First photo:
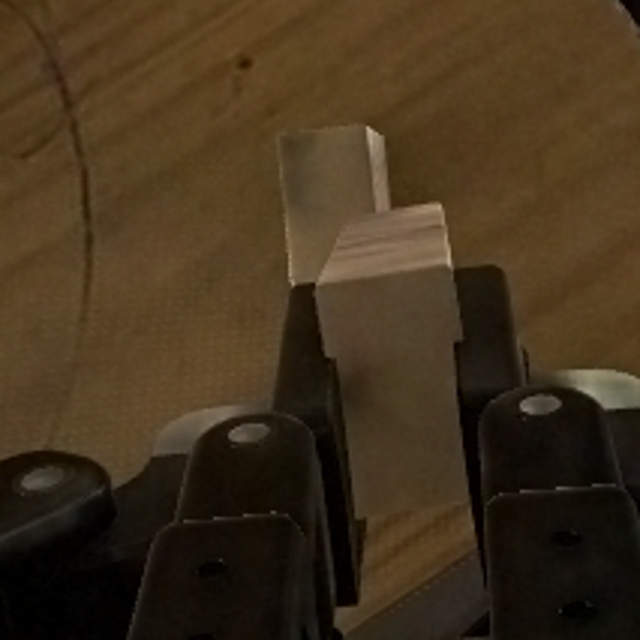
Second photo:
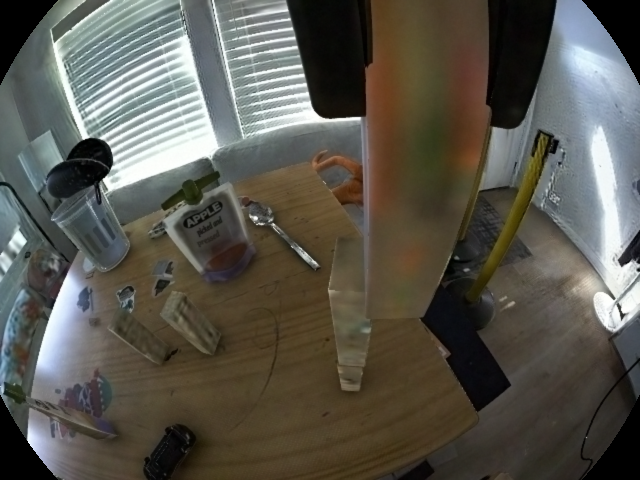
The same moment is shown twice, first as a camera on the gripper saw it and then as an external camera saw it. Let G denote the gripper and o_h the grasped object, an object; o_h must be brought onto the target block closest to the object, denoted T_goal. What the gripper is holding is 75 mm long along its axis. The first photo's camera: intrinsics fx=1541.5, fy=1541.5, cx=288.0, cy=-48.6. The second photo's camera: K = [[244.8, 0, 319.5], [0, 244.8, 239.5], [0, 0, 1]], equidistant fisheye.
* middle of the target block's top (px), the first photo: (328, 205)
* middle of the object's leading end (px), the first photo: (407, 289)
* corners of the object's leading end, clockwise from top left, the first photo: (346, 216), (441, 201), (469, 363), (373, 377)
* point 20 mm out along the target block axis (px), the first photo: (320, 211)
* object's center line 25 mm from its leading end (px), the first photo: (406, 313)
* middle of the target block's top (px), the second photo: (354, 261)
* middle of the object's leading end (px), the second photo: (391, 278)
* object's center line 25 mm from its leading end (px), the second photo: (402, 206)
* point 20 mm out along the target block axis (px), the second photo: (352, 214)
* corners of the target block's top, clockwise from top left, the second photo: (336, 235), (376, 236), (376, 292), (327, 290)
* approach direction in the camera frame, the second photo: [0.12, 0.72, 0.68]
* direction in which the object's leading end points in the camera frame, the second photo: [0.12, 0.70, 0.71]
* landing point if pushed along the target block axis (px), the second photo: (388, 296)
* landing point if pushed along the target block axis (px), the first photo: (408, 284)
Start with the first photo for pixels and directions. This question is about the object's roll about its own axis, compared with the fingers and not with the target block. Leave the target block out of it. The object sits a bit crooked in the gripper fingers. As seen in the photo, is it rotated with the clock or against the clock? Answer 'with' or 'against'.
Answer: against
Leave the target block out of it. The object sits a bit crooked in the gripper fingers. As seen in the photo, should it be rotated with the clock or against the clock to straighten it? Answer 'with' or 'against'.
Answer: with
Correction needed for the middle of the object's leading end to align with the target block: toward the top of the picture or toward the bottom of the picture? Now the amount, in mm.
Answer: 12.4 mm up
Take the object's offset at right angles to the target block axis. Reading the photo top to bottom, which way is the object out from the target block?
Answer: Toward the bottom
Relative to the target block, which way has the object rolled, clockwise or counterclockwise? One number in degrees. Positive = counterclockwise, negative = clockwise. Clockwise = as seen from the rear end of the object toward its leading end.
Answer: 3
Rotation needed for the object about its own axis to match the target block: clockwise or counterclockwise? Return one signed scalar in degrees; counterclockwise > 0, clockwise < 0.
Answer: -3
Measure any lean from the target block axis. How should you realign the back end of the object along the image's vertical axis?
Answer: Tilt it up
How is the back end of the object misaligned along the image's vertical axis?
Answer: Tilted down
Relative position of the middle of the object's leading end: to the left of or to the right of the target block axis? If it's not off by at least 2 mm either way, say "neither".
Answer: right
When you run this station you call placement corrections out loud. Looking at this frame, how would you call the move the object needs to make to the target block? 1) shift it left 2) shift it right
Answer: 1
